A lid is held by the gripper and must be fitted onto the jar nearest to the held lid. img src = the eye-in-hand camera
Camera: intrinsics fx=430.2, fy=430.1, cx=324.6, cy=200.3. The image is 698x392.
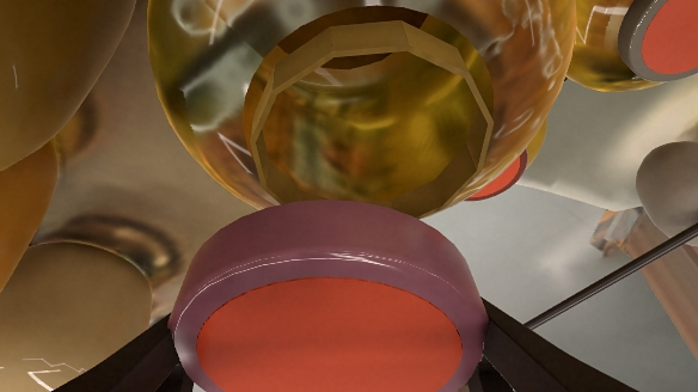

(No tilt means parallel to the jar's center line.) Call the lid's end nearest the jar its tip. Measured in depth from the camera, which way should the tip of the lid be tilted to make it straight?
Toward the camera
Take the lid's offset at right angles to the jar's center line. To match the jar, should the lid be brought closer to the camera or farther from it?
Closer
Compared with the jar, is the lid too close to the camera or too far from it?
Too far
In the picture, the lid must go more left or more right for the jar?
More right
